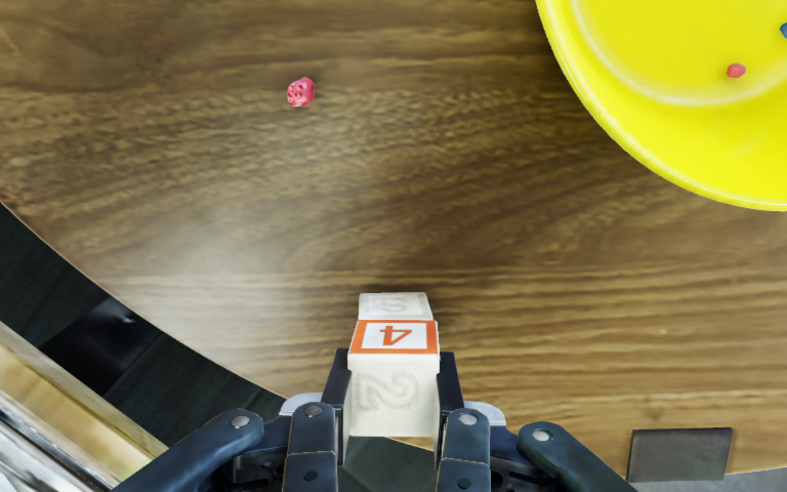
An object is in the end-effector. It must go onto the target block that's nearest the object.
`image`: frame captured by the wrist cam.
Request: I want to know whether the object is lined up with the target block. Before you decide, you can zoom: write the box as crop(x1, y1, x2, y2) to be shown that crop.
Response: crop(340, 300, 470, 430)
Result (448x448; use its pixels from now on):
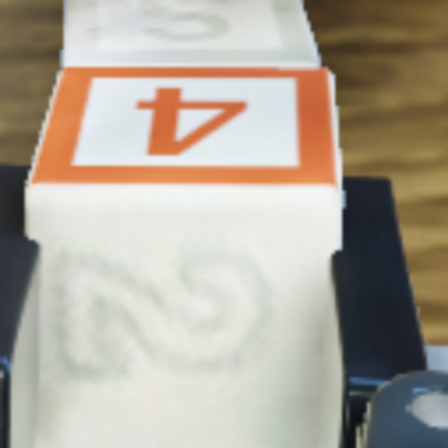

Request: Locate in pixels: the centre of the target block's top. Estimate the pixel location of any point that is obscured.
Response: (192, 185)

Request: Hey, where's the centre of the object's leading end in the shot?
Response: (194, 192)

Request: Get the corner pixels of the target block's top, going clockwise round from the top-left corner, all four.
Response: (60, 66), (323, 60), (319, 300), (64, 307)

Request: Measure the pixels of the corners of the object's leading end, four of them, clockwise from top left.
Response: (58, 59), (333, 65), (326, 321), (61, 314)

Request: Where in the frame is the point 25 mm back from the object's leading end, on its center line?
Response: (186, 306)

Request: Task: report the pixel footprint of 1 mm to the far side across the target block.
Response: 8.3

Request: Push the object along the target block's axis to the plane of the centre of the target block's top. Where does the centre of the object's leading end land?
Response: (193, 183)

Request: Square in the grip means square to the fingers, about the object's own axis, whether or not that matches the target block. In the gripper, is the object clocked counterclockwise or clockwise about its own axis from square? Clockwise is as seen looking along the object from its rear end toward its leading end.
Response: counterclockwise

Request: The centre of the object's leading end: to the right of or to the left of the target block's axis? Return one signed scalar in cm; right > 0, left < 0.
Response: 0.0

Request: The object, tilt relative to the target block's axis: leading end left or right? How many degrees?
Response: right, 5 deg
